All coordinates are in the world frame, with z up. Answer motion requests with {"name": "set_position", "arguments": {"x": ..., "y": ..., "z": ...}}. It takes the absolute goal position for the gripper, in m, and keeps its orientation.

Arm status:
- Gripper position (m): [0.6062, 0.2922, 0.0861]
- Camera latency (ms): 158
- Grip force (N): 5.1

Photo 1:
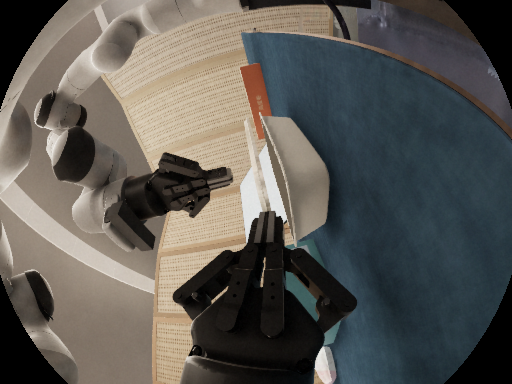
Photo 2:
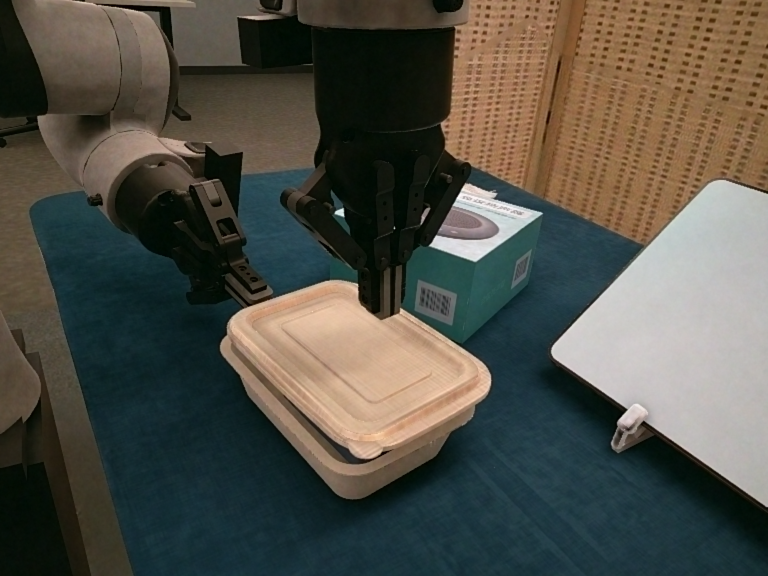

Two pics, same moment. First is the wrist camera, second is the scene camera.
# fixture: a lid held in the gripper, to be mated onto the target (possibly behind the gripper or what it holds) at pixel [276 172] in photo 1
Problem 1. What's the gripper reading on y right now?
0.2922 m
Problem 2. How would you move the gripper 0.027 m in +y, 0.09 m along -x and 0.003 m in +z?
{"name": "set_position", "arguments": {"x": 0.5162, "y": 0.3192, "z": 0.0891}}
